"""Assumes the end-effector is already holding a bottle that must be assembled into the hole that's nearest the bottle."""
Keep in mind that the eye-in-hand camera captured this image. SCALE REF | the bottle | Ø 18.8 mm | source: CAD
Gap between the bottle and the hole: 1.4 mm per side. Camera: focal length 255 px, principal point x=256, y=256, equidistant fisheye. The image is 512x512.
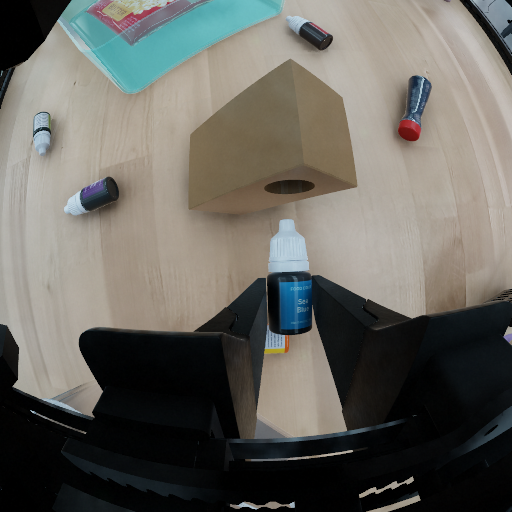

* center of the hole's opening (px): x=289, y=187
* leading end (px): x=286, y=219
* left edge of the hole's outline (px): x=264, y=189
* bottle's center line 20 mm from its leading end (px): x=288, y=267
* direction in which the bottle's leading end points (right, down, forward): [-0.04, -1.00, 0.02]
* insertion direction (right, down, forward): [-0.04, -1.00, 0.02]
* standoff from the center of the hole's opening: 13.3 mm
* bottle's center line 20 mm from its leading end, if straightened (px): x=288, y=267
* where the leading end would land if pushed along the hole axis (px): x=284, y=189
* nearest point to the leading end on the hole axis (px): x=291, y=218
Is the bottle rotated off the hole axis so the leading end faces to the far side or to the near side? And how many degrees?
0°
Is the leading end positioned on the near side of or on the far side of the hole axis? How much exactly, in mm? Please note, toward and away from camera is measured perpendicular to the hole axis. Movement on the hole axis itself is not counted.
3.3 mm to the far side
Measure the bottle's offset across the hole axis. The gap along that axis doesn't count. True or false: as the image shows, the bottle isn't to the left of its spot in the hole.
False
